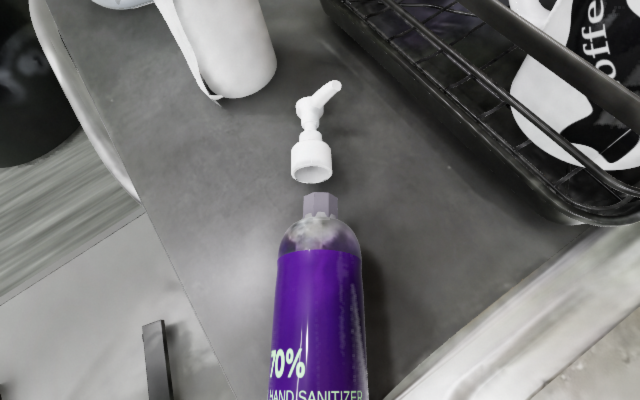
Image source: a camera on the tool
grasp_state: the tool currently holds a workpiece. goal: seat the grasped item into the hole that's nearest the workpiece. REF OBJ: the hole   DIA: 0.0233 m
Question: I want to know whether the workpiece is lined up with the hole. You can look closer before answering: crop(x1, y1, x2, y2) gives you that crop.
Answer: crop(180, 60, 400, 280)
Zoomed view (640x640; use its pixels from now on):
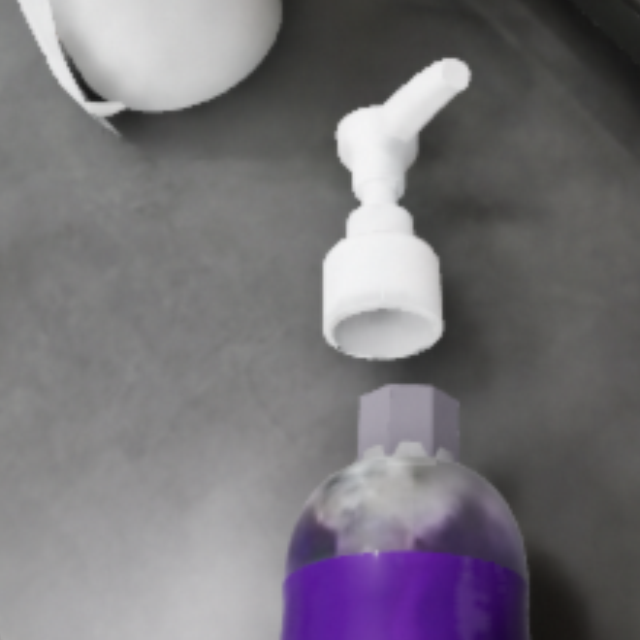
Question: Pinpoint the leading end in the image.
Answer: (407,408)
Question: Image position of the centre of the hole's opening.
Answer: (383,333)
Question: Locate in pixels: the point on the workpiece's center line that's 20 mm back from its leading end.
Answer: (407,495)
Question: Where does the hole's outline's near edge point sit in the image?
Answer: (382,308)
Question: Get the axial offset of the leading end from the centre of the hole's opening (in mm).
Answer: 21.5
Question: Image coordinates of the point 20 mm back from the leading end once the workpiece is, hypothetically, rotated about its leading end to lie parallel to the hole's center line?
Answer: (411,498)
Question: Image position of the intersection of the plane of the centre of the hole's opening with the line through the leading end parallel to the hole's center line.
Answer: (404,318)
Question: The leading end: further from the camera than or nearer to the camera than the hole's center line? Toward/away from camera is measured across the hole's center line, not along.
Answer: nearer
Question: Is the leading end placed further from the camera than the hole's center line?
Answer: no
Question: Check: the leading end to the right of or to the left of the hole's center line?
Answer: right
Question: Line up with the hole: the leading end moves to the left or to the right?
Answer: left
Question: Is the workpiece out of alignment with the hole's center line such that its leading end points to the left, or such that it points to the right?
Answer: right
